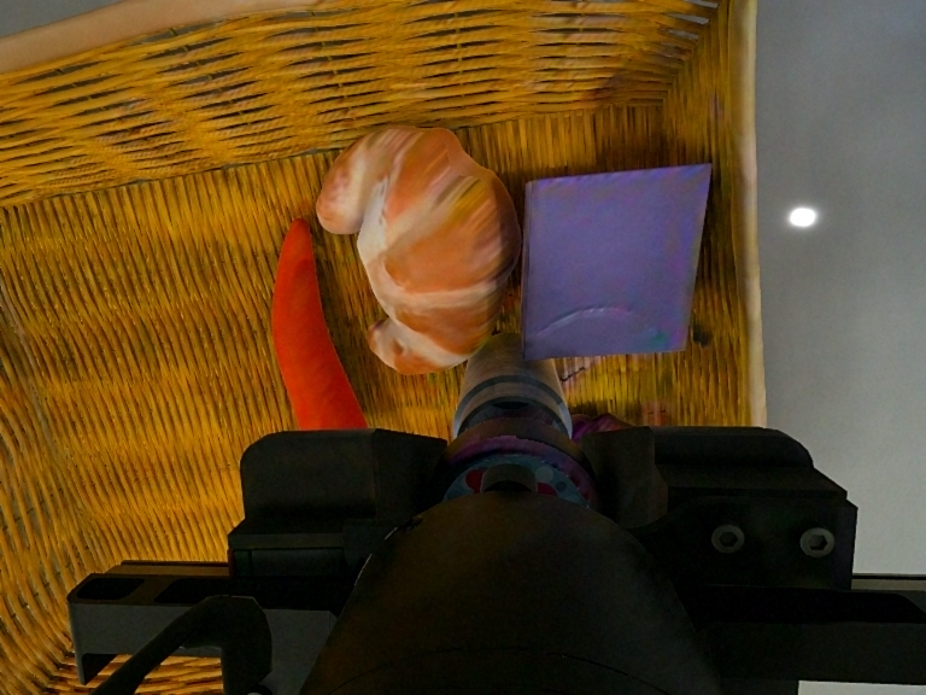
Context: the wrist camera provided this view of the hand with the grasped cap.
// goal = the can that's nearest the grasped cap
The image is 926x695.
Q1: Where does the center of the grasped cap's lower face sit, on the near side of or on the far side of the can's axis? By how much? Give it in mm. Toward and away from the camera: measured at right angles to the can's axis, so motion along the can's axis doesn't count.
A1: 0.5 mm to the far side
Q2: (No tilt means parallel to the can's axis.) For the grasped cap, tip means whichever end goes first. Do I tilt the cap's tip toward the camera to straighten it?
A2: Yes.
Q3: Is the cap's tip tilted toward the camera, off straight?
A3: No.
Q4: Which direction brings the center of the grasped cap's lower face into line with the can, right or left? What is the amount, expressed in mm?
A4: 0.3 mm right
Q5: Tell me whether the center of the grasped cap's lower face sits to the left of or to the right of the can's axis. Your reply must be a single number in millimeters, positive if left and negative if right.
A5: 0.3
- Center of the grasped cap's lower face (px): (513, 496)
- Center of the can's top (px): (512, 448)
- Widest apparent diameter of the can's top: 115 px
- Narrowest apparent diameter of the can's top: 103 px
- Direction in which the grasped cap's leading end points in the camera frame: [0.09, -0.19, 0.98]
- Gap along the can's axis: 28.5 mm
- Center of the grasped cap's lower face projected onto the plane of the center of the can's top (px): (511, 450)
